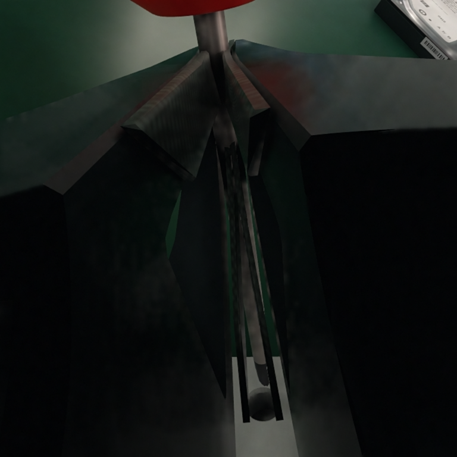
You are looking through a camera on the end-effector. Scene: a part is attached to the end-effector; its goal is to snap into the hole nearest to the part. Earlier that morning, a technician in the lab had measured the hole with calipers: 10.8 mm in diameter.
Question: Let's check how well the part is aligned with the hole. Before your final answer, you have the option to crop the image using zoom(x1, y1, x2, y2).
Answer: zoom(210, 327, 340, 457)
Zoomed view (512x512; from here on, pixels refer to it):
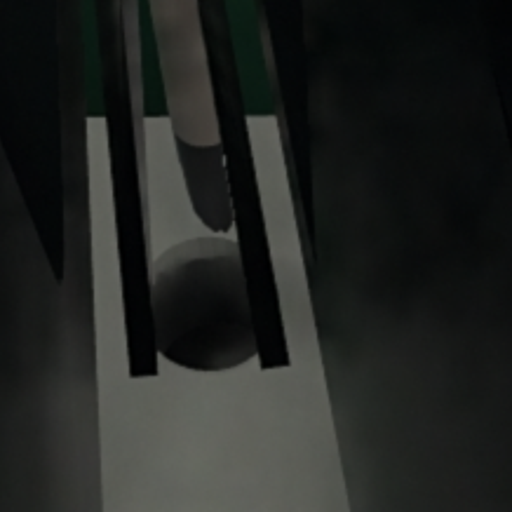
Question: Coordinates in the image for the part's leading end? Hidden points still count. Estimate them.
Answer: [221, 226]
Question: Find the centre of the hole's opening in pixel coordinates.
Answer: [208, 301]
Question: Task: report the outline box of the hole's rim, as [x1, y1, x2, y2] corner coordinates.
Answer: [138, 236, 279, 371]
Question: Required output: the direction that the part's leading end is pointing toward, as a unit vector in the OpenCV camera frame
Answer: [0.14, 0.79, 0.60]
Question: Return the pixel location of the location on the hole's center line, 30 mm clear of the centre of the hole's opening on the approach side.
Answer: [173, 60]
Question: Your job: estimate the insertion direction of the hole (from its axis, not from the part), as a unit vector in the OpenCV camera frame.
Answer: [0.13, 0.78, 0.61]
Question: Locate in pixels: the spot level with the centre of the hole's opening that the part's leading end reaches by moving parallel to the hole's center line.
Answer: [225, 258]
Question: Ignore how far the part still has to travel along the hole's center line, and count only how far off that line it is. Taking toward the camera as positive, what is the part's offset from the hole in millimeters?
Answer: -3.4 mm
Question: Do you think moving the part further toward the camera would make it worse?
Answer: No
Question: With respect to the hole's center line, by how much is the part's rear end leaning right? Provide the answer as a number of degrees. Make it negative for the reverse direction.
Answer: -1
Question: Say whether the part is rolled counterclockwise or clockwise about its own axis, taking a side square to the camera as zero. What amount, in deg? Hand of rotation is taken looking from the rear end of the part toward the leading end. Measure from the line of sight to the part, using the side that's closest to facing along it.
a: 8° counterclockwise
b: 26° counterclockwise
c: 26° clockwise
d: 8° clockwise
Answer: d
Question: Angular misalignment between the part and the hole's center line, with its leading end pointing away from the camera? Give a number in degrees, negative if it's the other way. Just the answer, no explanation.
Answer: -1
